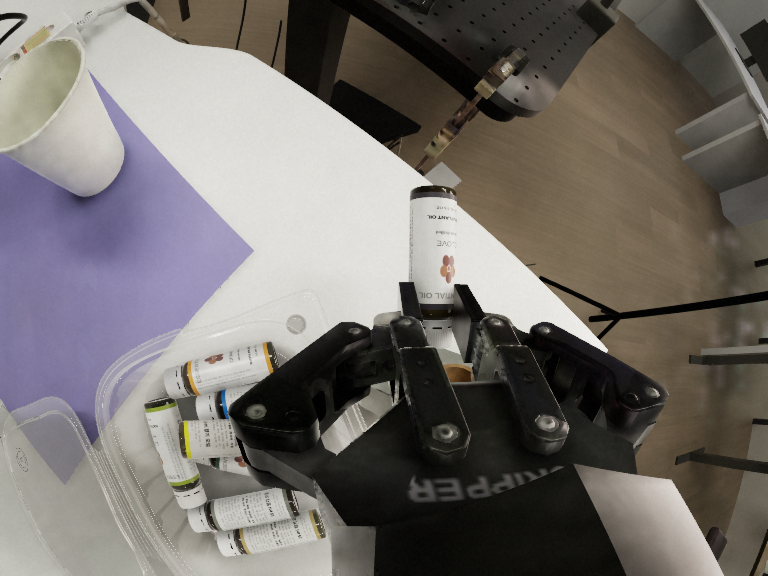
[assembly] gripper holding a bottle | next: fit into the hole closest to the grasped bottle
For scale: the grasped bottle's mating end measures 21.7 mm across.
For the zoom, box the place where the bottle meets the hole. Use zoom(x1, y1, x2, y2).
zoom(270, 160, 560, 450)
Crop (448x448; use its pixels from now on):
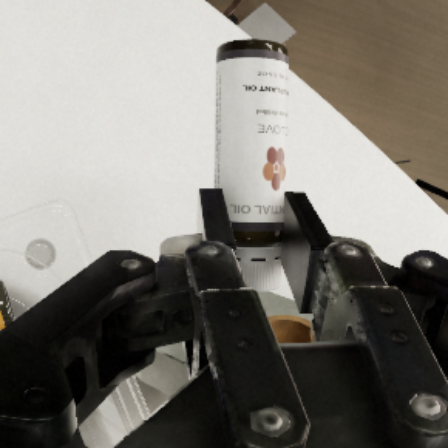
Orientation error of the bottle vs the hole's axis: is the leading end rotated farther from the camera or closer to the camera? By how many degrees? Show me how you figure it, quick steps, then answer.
If it were straight, the bottle would be seen about 54° from end-on
It's seen about 79° from end-on
Its tail end leans 79 - 54 = 25° farther from the camera, so its leading end points closer to the camera
Answer: Closer, 25°
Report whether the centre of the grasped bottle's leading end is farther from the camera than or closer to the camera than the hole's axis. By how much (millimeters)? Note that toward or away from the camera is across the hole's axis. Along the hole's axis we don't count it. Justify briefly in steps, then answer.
Leading end at (247, 286), hole at (286, 341)
Gap along the axis ≈ 27.3 mm
Pushed straight in, it lands at (244, 348)
Its miss has a component of 10.6 px closer to the camera
Scale that way ≈ 1.86 px/mm
Offset = 10.6 / 1.86 = 5.7 mm
Answer: Closer, 5.7 mm
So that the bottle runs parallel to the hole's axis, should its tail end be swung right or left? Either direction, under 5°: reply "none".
none
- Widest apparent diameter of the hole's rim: 67 px
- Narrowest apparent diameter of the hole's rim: 44 px
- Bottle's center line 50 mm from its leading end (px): (251, 131)
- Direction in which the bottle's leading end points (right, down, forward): [-0.02, 1.00, 0.03]
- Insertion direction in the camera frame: [0.03, 0.89, 0.45]
